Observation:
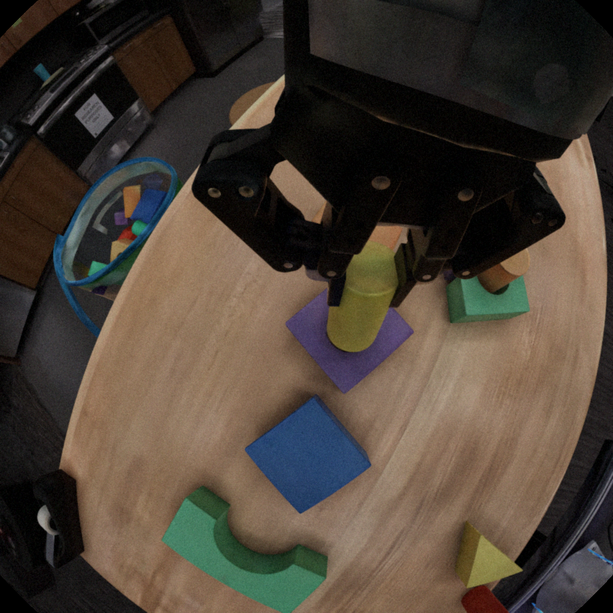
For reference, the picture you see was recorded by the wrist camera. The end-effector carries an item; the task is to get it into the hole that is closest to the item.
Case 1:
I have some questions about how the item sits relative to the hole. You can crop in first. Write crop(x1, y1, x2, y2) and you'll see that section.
crop(250, 230, 430, 410)
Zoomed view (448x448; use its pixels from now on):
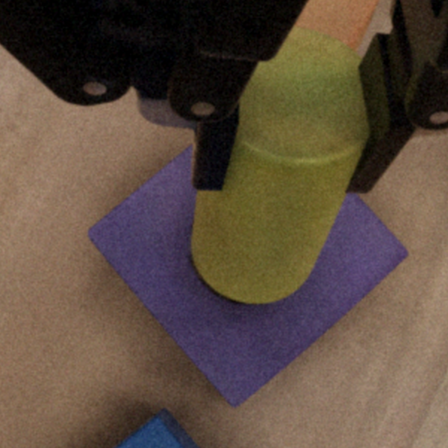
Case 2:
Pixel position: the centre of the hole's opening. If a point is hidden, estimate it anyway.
(248, 243)
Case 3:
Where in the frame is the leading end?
(253, 246)
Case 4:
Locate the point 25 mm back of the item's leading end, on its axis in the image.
(265, 205)
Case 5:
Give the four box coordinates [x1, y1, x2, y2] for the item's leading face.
[191, 193, 314, 304]
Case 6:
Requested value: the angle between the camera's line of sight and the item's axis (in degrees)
28
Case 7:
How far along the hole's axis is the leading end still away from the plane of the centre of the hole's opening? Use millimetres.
Hard to tell from nearly end-on: roughly 3 to 26 mm. A side view would settle it.
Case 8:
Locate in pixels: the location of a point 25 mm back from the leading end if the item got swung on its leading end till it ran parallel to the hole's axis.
(258, 232)
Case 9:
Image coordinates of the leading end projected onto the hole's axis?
(250, 238)
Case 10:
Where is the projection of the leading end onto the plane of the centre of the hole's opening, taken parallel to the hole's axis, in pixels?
(251, 251)
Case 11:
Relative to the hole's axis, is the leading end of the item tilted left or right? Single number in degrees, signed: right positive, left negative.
-5
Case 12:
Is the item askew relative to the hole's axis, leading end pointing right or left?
Left
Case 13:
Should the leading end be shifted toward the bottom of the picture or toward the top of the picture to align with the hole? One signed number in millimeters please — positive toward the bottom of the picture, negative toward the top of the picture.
-2.7
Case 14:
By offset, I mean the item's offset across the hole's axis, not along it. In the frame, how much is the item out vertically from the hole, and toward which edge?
2.7 mm, toward the bottom edge
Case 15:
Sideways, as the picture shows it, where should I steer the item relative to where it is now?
Further left
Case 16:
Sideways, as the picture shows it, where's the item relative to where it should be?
Too far right
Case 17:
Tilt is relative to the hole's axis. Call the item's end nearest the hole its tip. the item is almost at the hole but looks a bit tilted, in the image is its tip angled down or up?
its tip is angled down.
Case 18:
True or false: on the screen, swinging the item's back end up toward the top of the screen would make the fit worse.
True
